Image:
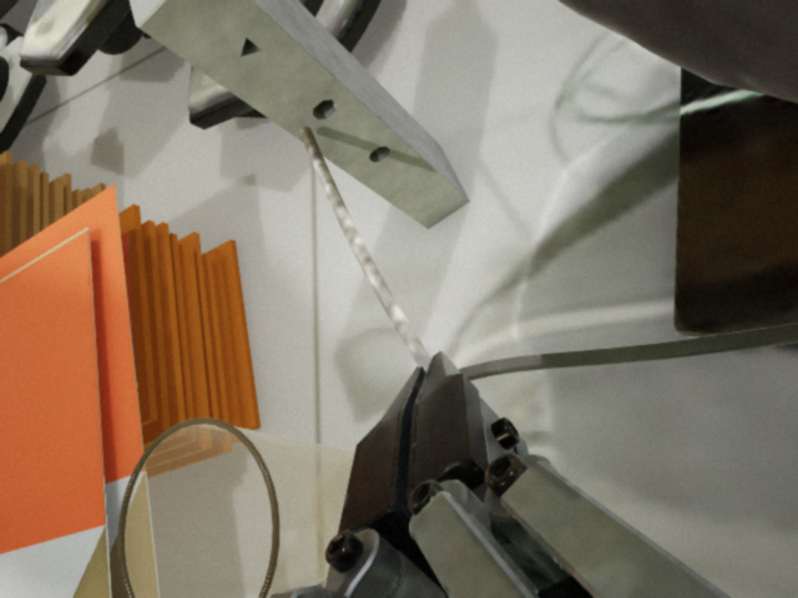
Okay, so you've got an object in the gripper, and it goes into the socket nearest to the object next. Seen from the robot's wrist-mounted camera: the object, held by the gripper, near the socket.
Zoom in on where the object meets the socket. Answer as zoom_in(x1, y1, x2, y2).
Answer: zoom_in(240, 70, 370, 200)
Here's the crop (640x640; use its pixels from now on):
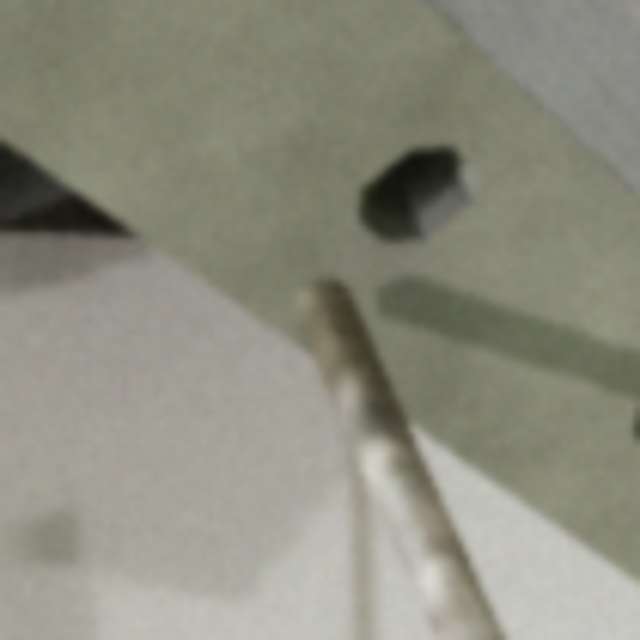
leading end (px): (319, 299)
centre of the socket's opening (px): (418, 195)
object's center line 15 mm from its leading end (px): (408, 461)
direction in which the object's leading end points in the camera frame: [-0.43, -0.79, 0.44]
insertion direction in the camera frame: [-0.36, -0.84, 0.41]
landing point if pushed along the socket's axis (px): (305, 264)
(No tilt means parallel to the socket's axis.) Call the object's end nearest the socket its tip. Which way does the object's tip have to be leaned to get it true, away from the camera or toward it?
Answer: Toward
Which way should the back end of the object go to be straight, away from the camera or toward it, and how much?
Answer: Away from the camera, 2 degrees.
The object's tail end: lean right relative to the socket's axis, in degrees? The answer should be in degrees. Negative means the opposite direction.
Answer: 5
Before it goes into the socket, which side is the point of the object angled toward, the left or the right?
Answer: It's angled toward the left.
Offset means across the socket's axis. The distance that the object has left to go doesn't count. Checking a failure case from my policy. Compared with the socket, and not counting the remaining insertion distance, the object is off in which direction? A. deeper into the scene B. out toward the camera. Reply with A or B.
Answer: A
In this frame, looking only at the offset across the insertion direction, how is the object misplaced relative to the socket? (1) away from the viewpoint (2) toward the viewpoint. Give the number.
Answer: 1
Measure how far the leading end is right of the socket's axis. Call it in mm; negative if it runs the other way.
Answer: -8.3
